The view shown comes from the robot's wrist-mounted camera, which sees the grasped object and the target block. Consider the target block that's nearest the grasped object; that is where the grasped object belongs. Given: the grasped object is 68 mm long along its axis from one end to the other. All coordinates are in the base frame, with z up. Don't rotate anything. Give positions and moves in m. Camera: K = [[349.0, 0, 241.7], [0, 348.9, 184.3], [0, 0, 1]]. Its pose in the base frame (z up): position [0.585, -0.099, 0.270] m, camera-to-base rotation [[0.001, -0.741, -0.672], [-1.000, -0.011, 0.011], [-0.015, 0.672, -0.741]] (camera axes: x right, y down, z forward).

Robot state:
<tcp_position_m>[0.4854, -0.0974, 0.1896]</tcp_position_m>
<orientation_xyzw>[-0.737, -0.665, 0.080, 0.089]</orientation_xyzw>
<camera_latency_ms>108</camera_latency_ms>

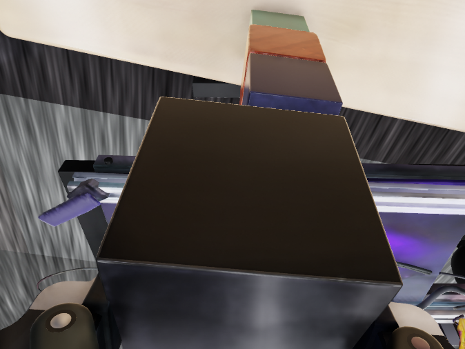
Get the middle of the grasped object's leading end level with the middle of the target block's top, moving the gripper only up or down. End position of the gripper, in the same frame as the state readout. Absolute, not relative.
[0.4854, -0.0974, 0.1370]
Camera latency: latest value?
108 ms
